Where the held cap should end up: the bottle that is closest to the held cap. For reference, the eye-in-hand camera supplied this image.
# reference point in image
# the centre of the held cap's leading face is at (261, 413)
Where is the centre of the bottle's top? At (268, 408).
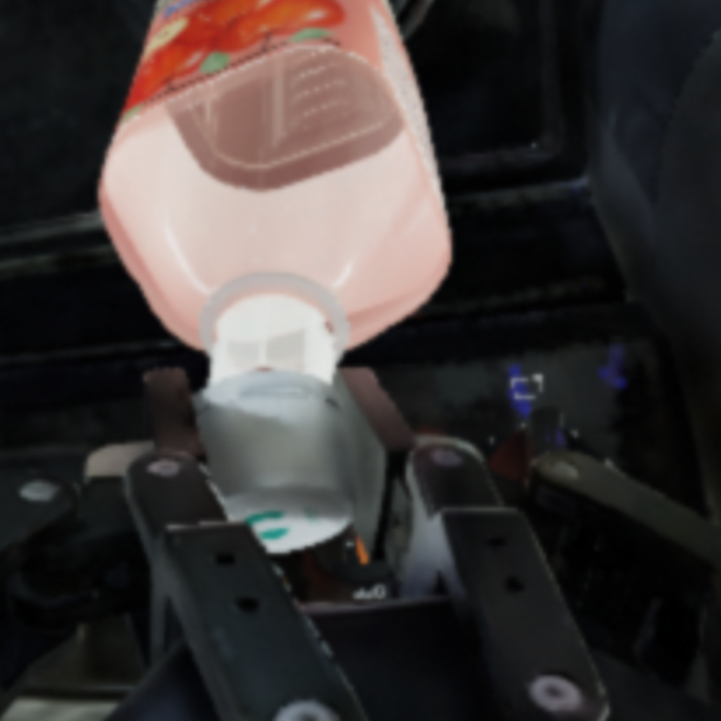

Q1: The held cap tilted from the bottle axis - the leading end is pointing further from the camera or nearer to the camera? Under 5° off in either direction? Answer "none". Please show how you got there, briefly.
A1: If it were straight, the held cap would be seen about 48° from end-on
It's seen about 60° from end-on
Its rear end leans 60 - 48 = 12° further from the camera, so its leading end points nearer to the camera
Answer: nearer
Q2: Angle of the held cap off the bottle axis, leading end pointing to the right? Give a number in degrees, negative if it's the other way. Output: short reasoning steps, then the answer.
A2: Leading end at (261, 413)
20 mm back along its center line: (273, 508)
If it were straight, that would be at (255, 497)
The difference has a component of 19.0 px to the right
At about 5.59 px/mm, that's 19.0 / 5.59 = 3.4 mm
Its rear end leans asin(3.4 / 20) = 10° that way, so its leading end points to the left
Answer: -10
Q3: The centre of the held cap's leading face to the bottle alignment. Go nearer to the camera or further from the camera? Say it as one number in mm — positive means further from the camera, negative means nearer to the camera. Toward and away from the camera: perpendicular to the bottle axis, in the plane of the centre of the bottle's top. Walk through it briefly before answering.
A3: Leading end at (261, 413), bottle at (268, 408)
Gap along the axis ≈ 6.5 mm
Pushed straight on, it lands at (263, 389)
Its miss has a component of 18.7 px nearer to the camera
Scale that way ≈ 3.46 px/mm
Offset = 18.7 / 3.46 = 5.4 mm
Answer: 5.4
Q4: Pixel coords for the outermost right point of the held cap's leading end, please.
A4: (342, 406)
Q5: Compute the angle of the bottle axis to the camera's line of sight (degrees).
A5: 47
